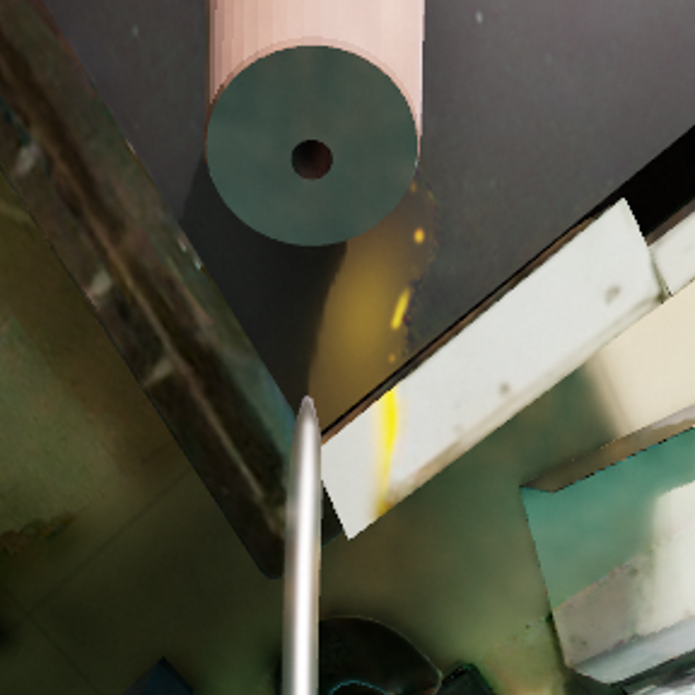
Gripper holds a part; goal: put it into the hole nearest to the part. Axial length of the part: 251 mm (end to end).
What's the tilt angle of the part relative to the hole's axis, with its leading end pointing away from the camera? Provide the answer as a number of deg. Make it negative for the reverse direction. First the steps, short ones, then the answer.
If it were straight, the part would be seen about 60° from end-on
It's seen about 52° from end-on
Its tail end leans 60 - 52 = 8° nearer to the camera, so its leading end points further from the camera
Answer: 8
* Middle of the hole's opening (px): [311, 160]
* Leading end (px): [307, 400]
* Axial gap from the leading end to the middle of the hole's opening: 32.6 mm
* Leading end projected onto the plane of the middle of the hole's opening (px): [311, 161]
